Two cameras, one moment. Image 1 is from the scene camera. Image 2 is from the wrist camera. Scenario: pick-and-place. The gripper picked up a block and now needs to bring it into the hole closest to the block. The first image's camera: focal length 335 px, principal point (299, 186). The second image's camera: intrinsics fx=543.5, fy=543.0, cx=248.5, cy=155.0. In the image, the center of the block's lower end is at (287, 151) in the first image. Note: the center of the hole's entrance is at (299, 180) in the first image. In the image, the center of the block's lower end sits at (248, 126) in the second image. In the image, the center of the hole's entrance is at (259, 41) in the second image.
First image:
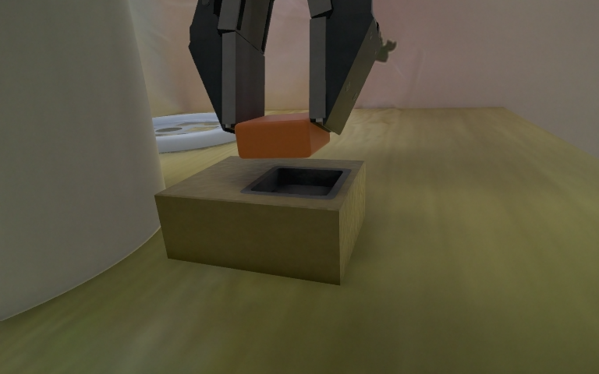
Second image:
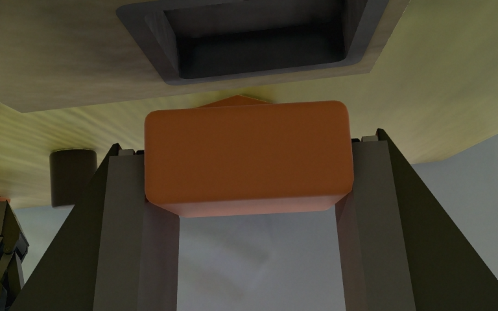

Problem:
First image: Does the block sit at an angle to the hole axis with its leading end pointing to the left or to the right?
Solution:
Right
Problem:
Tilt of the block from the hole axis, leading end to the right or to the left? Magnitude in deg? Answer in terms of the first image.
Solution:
Right, 2.3°
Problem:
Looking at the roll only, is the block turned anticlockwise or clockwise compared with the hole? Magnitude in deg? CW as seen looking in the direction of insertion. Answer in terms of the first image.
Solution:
Clockwise, 0.9°
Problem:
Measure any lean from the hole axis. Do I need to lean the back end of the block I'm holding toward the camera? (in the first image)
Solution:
Yes.
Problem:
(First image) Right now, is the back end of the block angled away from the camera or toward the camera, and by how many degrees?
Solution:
Away from the camera, 2.7 degrees
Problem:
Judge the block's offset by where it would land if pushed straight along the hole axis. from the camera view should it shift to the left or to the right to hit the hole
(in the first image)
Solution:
to the right
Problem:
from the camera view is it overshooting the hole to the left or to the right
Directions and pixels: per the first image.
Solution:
to the left
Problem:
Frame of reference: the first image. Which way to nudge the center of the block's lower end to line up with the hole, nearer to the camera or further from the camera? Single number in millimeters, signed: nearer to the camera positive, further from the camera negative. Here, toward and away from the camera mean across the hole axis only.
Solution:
-1.9
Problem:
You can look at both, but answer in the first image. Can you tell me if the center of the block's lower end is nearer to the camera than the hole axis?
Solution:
Yes
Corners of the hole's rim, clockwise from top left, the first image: (248, 190), (278, 167), (344, 170), (326, 196)
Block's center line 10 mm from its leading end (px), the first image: (284, 127)
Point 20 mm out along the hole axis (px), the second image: (272, 154)
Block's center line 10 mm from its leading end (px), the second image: (251, 182)
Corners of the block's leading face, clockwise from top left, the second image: (141, 107), (348, 96), (327, 139), (176, 147)
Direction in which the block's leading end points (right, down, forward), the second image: [-0.05, -0.98, 0.18]
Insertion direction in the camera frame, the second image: [-0.10, -0.98, 0.16]
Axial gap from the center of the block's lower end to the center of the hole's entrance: 14.0 mm
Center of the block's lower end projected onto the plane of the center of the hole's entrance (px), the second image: (240, 50)
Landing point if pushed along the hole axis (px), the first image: (289, 182)
